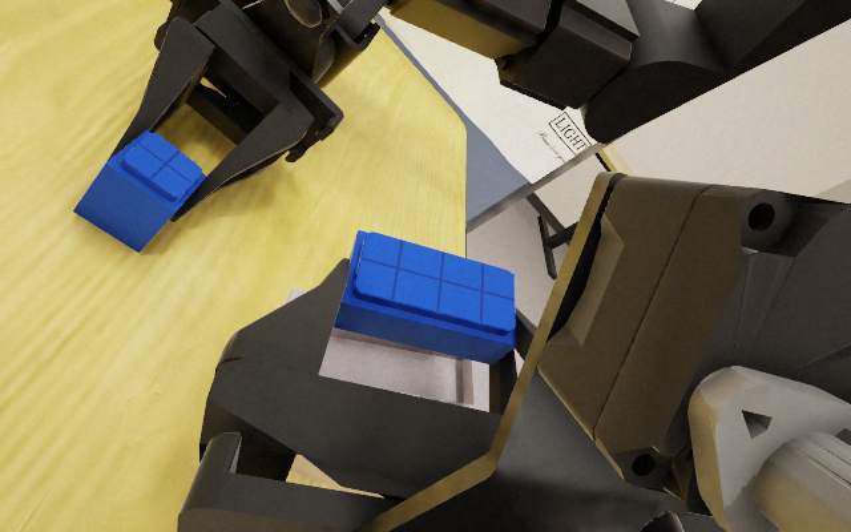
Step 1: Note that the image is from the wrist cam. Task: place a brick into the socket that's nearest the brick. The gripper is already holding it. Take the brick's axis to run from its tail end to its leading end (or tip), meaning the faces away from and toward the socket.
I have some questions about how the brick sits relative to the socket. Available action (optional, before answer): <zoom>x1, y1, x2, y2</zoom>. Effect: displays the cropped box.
<zoom>140, 110, 510, 480</zoom>
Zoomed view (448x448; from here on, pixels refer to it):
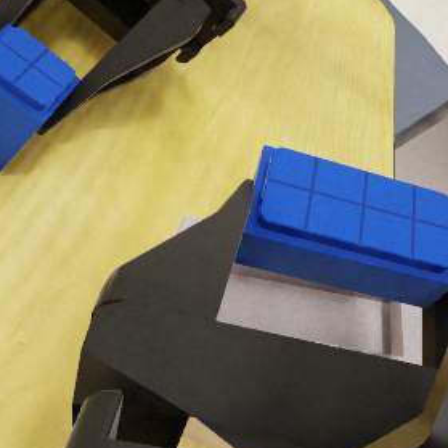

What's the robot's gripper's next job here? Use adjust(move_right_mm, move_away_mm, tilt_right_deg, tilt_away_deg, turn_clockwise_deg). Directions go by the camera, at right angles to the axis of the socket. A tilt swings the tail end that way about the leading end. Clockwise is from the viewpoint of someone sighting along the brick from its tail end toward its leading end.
adjust(-1.9, 6.3, -9, 15, 1)

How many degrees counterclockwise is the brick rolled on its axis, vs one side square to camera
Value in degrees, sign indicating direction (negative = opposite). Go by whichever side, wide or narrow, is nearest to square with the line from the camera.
+23

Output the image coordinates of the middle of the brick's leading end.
[338, 242]

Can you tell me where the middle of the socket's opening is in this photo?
[314, 300]

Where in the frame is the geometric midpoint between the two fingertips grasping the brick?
[345, 221]

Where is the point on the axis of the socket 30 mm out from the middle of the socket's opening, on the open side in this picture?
[332, 244]

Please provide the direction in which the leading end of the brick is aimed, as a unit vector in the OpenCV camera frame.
[-0.32, 0.53, 0.78]

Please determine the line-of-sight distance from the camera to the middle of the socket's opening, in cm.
21.1 cm

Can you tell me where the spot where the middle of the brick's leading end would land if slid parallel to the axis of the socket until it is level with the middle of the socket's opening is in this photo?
[315, 314]

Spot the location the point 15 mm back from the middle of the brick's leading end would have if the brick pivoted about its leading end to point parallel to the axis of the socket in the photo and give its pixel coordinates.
[349, 209]

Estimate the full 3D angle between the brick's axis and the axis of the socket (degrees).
17
